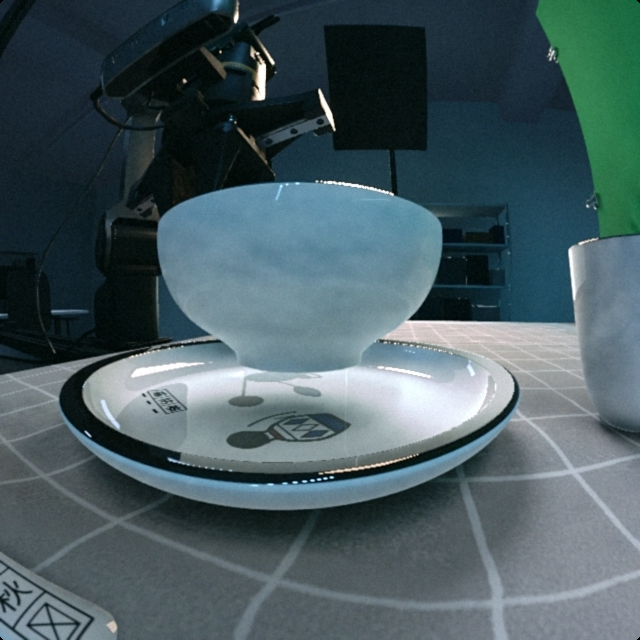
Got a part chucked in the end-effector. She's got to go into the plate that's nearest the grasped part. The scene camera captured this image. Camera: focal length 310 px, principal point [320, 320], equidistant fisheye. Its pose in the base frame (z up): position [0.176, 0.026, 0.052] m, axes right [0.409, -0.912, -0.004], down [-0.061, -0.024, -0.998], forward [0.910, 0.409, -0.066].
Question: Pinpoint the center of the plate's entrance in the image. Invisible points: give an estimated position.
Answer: [286, 361]

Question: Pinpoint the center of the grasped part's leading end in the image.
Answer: [299, 360]

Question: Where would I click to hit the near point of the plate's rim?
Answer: [278, 465]

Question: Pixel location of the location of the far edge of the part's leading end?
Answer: [298, 351]

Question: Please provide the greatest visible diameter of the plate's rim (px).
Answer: 429

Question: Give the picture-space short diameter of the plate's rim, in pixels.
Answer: 124

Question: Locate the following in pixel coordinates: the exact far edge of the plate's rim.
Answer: [288, 337]

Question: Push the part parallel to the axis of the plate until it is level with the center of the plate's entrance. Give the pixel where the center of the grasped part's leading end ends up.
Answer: [299, 365]

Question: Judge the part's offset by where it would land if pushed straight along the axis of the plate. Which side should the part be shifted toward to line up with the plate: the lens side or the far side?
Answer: the far side

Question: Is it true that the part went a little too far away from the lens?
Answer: No

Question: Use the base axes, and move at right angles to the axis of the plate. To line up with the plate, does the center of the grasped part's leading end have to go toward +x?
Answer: Yes

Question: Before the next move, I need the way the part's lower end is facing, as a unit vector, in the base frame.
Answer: [-0.03, 0.00, -1.00]

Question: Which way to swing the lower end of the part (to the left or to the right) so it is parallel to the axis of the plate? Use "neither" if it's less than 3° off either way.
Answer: neither

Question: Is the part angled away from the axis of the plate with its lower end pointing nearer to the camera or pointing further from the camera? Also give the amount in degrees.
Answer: 1° nearer

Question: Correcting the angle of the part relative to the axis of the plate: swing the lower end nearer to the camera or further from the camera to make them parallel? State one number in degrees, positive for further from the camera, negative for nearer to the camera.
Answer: 1

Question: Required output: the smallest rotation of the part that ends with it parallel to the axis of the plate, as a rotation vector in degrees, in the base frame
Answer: [0, -1, 0]
